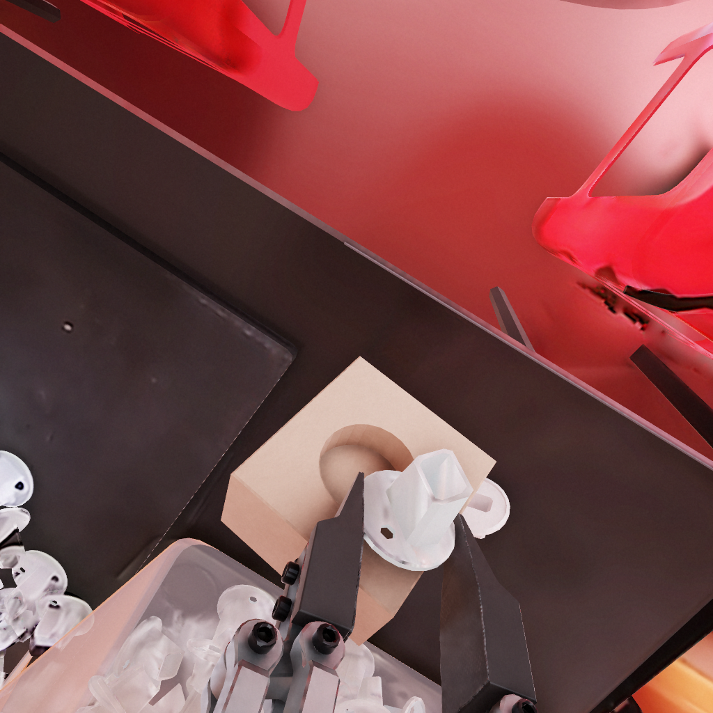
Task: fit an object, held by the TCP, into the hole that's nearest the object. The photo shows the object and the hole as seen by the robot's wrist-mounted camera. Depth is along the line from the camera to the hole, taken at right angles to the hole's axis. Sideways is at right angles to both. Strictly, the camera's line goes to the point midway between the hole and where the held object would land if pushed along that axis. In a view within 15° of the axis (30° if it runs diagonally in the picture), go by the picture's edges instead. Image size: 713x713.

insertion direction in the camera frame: [-0.26, 0.61, 0.75]
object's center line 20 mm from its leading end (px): (434, 480)
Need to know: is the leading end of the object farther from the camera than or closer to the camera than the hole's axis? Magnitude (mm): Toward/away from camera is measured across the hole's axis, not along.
closer, 12.3 mm
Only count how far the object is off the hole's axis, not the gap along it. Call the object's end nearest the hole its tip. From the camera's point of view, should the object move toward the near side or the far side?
Toward the far side.
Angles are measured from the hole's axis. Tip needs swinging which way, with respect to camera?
Away from the camera.
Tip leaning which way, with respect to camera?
Toward the camera.
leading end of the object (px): (403, 519)
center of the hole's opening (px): (369, 468)
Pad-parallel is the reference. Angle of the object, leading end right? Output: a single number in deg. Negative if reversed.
0
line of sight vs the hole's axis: 32°
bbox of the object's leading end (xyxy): [352, 474, 452, 571]
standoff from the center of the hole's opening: 7.8 mm
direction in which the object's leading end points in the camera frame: [-0.40, 0.72, 0.57]
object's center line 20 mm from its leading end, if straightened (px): (426, 491)
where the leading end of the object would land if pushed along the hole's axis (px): (394, 529)
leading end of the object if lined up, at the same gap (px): (376, 457)
